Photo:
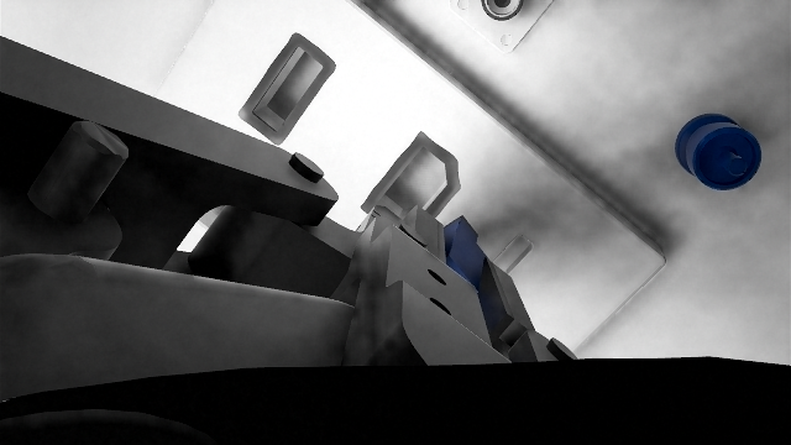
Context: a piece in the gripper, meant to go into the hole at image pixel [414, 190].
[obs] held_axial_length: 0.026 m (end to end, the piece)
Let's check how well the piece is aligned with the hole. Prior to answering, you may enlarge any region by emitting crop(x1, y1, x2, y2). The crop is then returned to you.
crop(310, 60, 610, 360)
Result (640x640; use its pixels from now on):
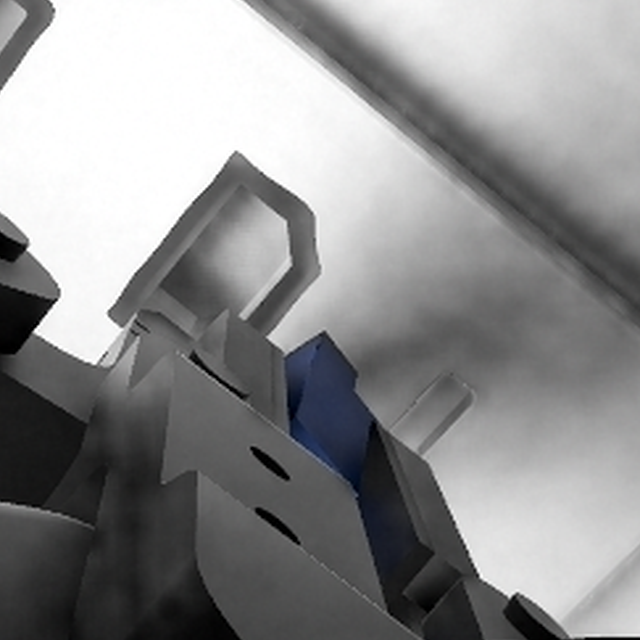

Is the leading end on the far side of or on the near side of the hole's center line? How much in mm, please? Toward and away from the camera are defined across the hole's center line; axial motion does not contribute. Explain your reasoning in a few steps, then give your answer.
Leading end at (285, 398), hole at (222, 277)
Gap along the axis ≈ 5.7 mm
Pushed straight in, it lands at (290, 380)
Its miss has a component of 72.7 px to the far side
Scale that way ≈ 8.72 px/mm
Offset = 72.7 / 8.72 = 8.3 mm
Answer: 8.3 mm to the far side

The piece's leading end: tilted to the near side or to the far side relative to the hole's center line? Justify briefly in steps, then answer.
If it were straight, the piece would be seen about 20° from end-on
It's seen about 27° from end-on
Its rear end leans 27 - 20 = 7° to the far side, so its leading end points to the near side
Answer: near side
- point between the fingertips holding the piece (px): (258, 483)
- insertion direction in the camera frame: [0.16, -0.30, 0.94]
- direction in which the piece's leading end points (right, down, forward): [0.20, -0.40, 0.89]
